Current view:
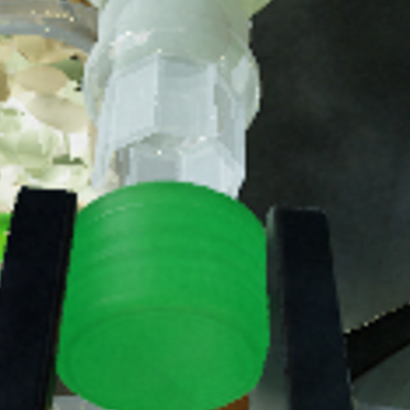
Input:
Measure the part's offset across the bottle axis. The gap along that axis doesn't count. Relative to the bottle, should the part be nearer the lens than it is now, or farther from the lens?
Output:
Nearer

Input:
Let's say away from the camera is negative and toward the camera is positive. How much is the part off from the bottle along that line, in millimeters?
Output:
-1.6 mm

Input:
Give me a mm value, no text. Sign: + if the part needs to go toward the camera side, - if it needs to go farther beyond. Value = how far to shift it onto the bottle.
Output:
1.6
